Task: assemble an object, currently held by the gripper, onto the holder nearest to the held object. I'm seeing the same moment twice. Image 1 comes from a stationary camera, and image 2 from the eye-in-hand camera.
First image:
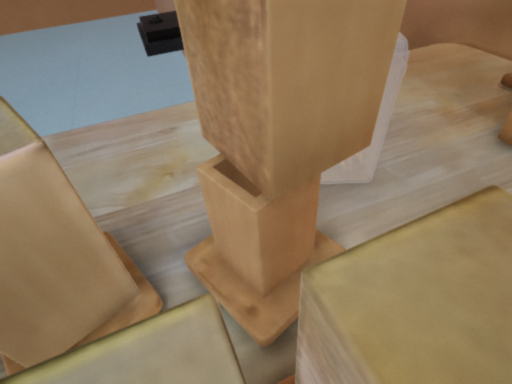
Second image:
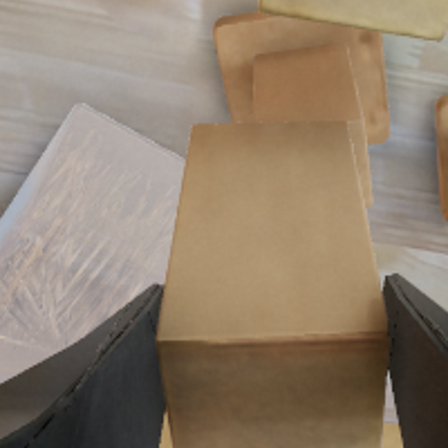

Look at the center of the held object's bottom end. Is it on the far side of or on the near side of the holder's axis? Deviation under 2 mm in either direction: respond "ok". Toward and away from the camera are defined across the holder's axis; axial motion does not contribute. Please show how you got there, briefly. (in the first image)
The first image: leading end at (282, 140), holder at (258, 164)
The second image: leading end at (272, 186), holder at (315, 172)
Let g be the gap along the axis, d the offset away from the first image's camera, and s the offset to the right in the first image
s ≈ 8.9 mm
In the first image it looks 7.7 mm out along the axis: 0.78 g + 0.62 d - 0.03 s = 7.7
In the second image it looks -12.5 mm across the axis (right is positive): -0.66 d - 0.75 s = -12.5
Solving: g = 3.2 mm, d = 8.8 mm
Answer: far side
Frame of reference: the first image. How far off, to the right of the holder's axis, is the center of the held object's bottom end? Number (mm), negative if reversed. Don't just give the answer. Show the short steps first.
Leading end at (282, 140), holder at (258, 164)
Gap along the axis ≈ 3.2 mm
Pushed straight on, it lands at (282, 148)
Its miss has a component of 25.5 px right
Scale that way ≈ 2.87 px/mm
Offset = 25.5 / 2.87 = 8.9 mm
Answer: 8.9
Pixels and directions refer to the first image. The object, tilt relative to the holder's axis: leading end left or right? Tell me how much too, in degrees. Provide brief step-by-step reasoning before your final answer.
Leading end at (282, 140)
30 mm back along its center line: (283, 53)
If it were straight, that would be at (281, 52)
The difference has a component of 1.4 px right
At about 3.52 px/mm, that's 1.4 / 3.52 = 0.4 mm
Its tail end leans asin(0.4 / 30) = 1° that way, so its leading end points left
Answer: left, 1 degree
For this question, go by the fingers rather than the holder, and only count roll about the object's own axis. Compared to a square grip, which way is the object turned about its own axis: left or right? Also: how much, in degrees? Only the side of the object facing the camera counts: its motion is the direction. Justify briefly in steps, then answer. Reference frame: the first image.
Across its leading end, its midline runs from (232, 164) to (326, 119)
Square in the fingers, that would run from (232, 165) to (325, 119)
So it's rolled about 1° left
Answer: left, 1 degree
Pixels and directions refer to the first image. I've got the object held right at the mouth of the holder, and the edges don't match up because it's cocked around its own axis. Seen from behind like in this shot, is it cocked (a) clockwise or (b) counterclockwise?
a
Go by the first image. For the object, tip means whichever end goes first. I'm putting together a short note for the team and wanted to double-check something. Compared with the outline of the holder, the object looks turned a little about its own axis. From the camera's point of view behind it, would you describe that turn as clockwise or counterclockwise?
Clockwise
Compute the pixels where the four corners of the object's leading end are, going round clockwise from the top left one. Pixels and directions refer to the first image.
(201, 136), (290, 98), (372, 145), (271, 202)
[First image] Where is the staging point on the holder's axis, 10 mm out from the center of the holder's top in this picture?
(256, 139)
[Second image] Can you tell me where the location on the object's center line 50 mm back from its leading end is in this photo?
(275, 312)
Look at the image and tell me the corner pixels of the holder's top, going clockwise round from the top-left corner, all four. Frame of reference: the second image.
(250, 135), (365, 118), (374, 207), (269, 222)
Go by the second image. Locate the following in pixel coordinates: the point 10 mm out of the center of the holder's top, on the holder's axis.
(317, 193)
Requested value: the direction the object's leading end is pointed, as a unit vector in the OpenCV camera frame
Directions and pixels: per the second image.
[-0.05, -0.52, 0.85]
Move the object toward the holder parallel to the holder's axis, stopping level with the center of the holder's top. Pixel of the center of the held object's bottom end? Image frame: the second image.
(271, 180)
